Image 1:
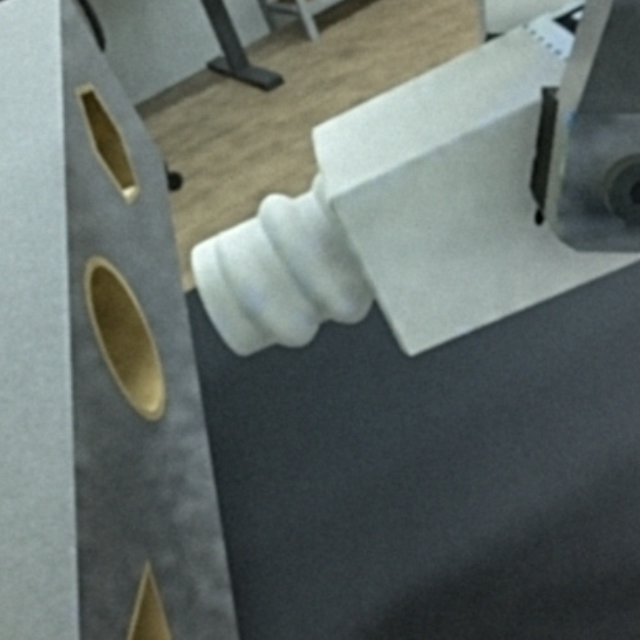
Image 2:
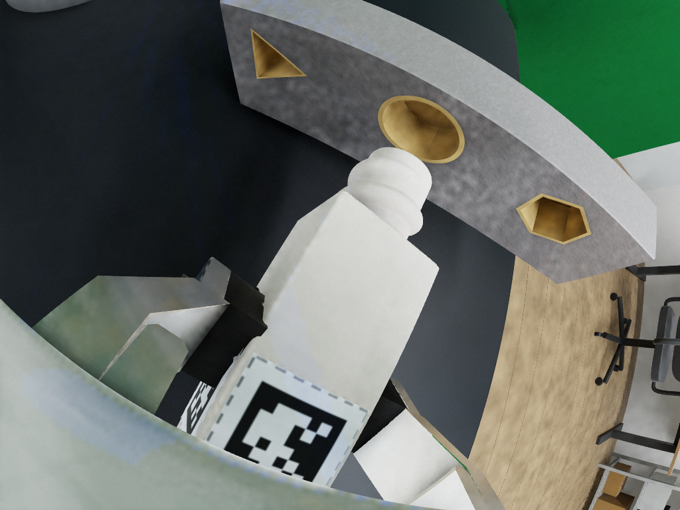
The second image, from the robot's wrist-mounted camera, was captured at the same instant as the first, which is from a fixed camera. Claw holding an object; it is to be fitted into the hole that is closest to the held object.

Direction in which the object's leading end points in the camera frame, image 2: [0.46, -0.82, 0.33]
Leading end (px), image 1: [219, 301]
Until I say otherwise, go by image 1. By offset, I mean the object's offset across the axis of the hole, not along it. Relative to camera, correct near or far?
Near
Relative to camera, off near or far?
Far
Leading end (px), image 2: [400, 171]
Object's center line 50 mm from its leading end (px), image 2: [316, 326]
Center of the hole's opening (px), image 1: [127, 337]
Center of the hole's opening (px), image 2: [420, 131]
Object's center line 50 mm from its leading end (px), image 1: [504, 171]
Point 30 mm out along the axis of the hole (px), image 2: [380, 205]
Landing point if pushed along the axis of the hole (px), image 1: [128, 337]
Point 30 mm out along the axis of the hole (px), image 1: [291, 273]
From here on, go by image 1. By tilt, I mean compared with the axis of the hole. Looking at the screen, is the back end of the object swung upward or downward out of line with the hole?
upward
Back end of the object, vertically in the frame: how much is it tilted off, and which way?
3°, up
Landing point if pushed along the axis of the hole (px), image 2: [420, 133]
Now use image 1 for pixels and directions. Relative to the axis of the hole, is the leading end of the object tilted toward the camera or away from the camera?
Away
